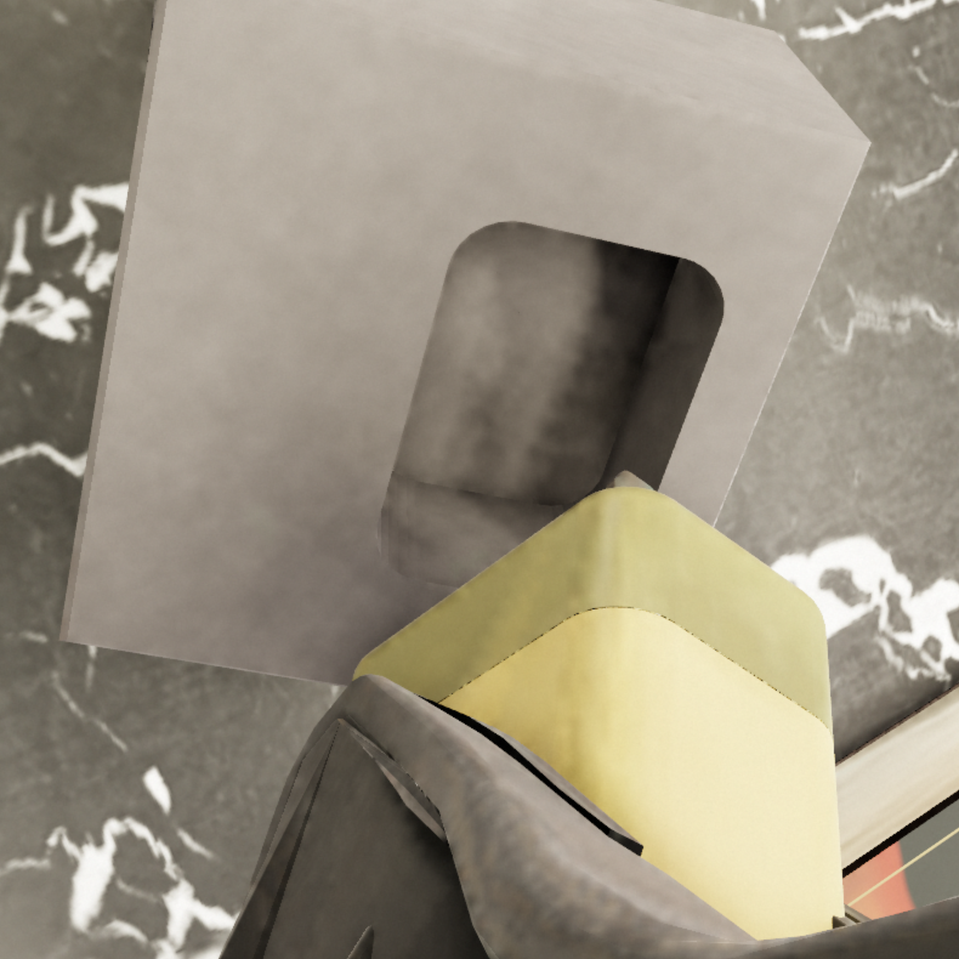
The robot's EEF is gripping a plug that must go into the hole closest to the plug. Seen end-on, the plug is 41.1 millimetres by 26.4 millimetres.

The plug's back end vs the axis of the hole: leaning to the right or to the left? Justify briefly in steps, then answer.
Leading end at [591, 512]
20 mm back along its center line: [575, 675]
If it were straight, that would be at [619, 641]
The difference has a component of 49.9 px to the left
At about 11.37 px/mm, that's 49.9 / 11.37 = 4.4 mm
Its back end leans asin(4.4 / 20) = 13° that way, so its leading end points to the right
Answer: left
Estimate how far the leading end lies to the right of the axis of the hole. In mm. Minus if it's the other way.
+3.0
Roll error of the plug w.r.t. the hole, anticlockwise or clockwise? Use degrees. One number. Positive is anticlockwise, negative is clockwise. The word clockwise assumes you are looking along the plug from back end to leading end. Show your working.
Across its leading end, its midline runs from [571, 499] to [610, 526]
Matched to the hole, that would run from [565, 505] to [616, 519]
So it's rolled about 25° clockwise
Answer: -25
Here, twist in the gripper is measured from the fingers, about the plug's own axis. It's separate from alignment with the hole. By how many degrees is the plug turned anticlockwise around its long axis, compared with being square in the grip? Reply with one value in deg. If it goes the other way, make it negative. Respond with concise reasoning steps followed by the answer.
Across its leading end, its midline runs from [571, 499] to [610, 526]
Square in the fingers, that would run from [569, 500] to [612, 524]
So it's rolled about 7° clockwise
Answer: -7
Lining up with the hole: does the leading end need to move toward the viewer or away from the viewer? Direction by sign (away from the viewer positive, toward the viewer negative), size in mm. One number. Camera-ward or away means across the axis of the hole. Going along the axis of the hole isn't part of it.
-6.9
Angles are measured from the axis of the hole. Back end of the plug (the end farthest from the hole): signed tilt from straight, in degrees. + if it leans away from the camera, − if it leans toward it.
11°
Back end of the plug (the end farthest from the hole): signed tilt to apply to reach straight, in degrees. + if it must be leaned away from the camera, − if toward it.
-11°
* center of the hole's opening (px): [543, 428]
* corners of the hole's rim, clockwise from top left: [463, 208], [741, 271], [610, 614], [364, 571]
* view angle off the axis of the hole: 31°
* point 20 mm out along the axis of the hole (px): [564, 543]
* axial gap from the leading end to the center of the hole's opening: 6.2 mm
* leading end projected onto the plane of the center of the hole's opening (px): [583, 479]
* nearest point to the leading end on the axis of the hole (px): [549, 461]
